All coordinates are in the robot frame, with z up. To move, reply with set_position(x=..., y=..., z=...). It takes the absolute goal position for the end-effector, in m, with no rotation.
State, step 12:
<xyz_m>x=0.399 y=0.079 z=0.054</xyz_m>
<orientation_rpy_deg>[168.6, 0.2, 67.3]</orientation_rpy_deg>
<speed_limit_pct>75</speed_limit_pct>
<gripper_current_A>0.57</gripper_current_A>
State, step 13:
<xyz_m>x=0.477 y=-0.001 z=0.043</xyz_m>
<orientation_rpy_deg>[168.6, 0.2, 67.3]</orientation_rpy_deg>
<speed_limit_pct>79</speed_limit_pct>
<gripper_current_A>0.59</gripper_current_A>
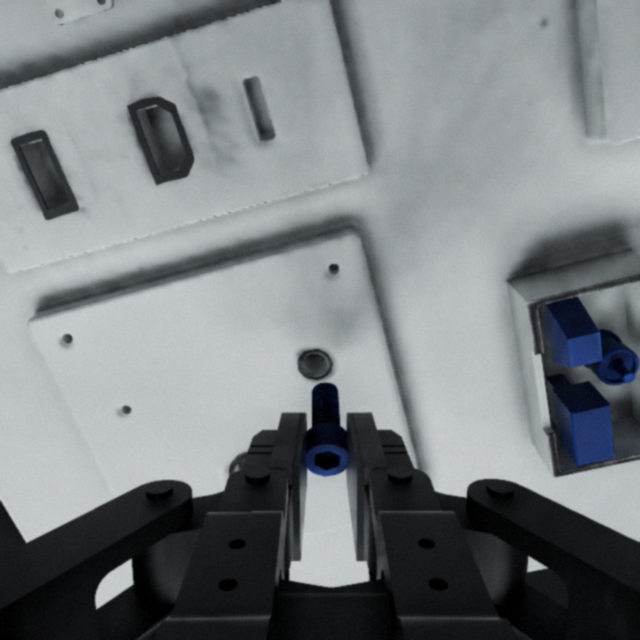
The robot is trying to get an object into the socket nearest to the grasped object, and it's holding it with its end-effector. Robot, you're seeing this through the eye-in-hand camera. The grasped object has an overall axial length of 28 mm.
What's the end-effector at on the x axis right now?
0.477
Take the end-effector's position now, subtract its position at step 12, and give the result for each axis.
x=0.078 y=-0.080 z=-0.011
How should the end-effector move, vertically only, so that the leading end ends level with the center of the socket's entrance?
set_position(x=0.477, y=-0.001, z=0.028)
